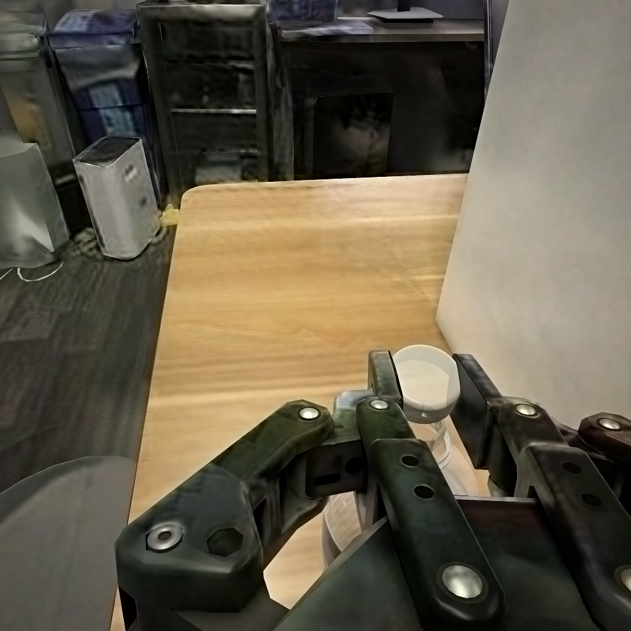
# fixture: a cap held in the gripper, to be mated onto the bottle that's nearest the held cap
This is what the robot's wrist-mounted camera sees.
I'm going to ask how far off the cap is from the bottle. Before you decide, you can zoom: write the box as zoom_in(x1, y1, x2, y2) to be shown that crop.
zoom_in(340, 330, 460, 450)
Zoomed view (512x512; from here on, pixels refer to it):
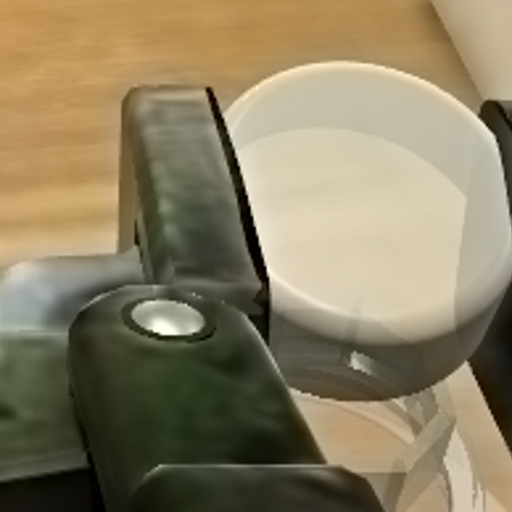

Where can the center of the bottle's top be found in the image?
(338, 381)

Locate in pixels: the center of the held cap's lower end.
(339, 258)

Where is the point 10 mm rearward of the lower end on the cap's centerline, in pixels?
(361, 195)

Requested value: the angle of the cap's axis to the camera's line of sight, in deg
31

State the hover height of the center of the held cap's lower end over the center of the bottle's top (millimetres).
14.6

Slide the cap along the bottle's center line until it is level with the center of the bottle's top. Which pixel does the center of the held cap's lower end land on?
(312, 373)

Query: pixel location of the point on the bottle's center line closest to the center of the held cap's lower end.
(366, 266)

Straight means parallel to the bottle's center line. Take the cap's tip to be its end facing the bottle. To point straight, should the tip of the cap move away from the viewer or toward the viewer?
toward

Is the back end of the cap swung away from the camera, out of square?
No

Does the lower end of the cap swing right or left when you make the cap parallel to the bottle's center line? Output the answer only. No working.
right

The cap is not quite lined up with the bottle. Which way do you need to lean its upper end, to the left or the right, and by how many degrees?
To the left, 3°

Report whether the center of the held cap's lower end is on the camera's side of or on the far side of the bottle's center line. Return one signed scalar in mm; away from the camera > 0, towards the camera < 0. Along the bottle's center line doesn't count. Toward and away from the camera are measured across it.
0.0

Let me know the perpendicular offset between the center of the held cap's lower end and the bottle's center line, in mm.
2.2
